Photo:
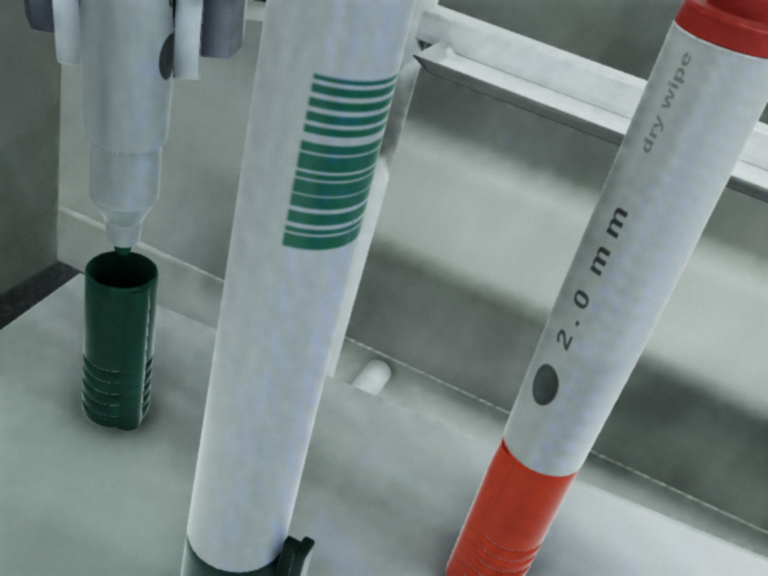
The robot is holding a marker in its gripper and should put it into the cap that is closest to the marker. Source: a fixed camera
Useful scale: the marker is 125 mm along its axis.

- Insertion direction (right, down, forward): [-0.23, 0.80, 0.55]
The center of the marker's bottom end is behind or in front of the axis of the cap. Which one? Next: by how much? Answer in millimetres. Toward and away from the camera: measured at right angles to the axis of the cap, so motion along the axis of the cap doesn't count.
0.5 mm in front
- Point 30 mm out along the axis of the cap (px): [131, 151]
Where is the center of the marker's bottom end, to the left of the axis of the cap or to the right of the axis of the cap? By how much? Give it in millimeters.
0.3 mm left
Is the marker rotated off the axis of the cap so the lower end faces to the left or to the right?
Right
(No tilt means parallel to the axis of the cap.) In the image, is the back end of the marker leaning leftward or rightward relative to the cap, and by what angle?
Leftward, 2°
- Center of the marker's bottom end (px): [122, 253]
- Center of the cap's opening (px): [122, 270]
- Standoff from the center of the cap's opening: 4.9 mm
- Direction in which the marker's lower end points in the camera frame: [-0.22, 0.77, 0.60]
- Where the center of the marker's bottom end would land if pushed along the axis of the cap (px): [121, 271]
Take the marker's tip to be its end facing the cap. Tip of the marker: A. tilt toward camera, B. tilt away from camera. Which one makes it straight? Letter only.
A
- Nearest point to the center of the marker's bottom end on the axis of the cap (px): [123, 252]
